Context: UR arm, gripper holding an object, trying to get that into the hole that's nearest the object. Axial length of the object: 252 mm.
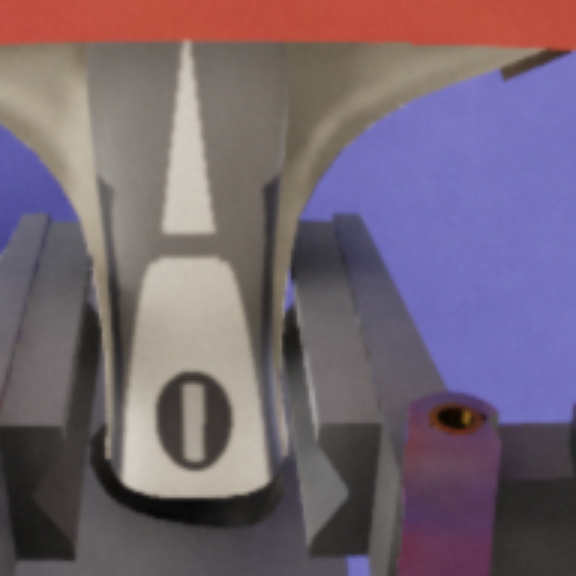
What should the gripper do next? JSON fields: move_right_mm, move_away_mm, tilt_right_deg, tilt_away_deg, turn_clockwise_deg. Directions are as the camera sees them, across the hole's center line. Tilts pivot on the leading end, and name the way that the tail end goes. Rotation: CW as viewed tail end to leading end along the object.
{"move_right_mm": 0.1, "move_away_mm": 0.1, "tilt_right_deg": 12, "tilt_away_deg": 12, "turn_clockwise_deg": 0}
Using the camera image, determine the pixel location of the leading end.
[196, 446]
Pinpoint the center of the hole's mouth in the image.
[188, 466]
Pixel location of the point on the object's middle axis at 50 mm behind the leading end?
[191, 276]
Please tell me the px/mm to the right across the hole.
5.1
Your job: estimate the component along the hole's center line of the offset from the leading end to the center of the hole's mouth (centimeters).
0.6 cm
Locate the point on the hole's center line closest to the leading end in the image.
[196, 446]
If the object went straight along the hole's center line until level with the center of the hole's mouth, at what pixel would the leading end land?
[188, 466]
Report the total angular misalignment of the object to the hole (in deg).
17°
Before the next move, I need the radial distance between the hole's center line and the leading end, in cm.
0.0 cm
